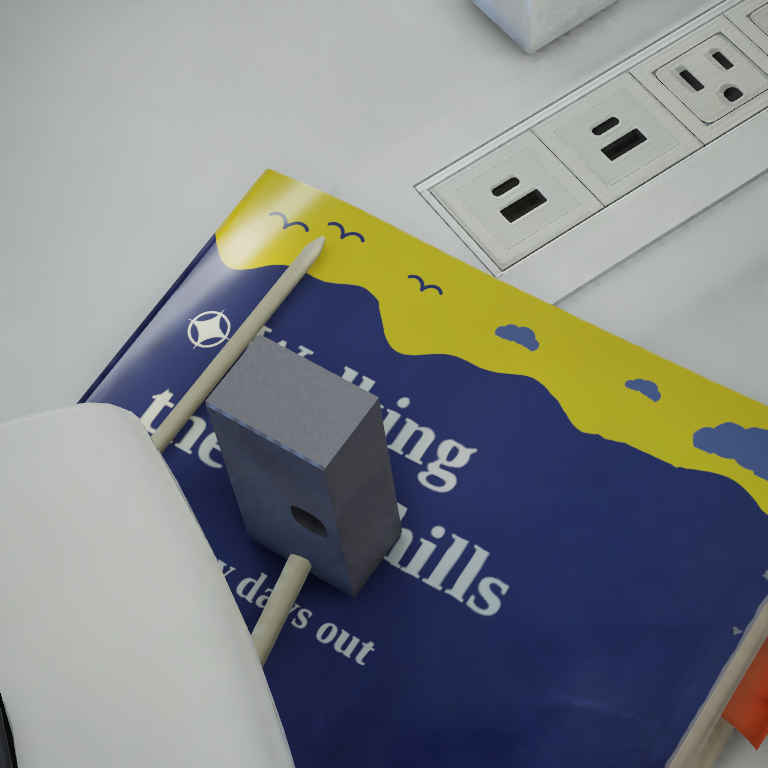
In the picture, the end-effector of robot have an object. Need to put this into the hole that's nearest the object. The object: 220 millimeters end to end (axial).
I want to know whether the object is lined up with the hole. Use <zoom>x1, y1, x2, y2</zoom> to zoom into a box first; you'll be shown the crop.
<zoom>240, 460, 450, 670</zoom>
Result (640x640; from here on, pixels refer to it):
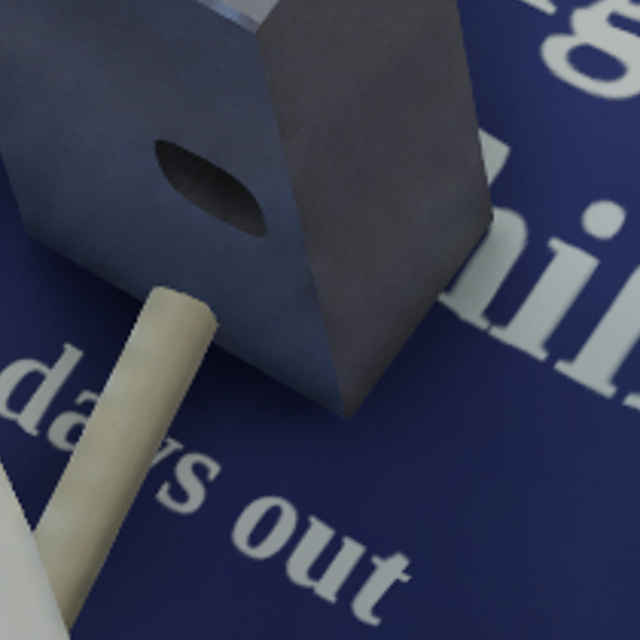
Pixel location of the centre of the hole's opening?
(210, 188)
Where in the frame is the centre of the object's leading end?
(187, 304)
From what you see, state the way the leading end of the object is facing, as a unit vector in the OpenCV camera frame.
[0.41, -0.83, 0.37]
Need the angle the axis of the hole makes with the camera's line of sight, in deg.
72°
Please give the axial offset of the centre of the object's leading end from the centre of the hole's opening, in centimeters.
0.79 cm
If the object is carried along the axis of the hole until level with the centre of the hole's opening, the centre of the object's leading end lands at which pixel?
(246, 224)
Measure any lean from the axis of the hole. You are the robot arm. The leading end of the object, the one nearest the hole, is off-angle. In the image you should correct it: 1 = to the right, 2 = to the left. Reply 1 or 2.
1
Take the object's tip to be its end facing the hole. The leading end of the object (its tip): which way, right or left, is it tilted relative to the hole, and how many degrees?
Left, 10°
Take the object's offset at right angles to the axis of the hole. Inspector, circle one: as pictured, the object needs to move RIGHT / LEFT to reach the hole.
Left
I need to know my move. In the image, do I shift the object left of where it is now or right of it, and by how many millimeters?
Left of it, 3.8 mm
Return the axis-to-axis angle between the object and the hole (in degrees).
10°
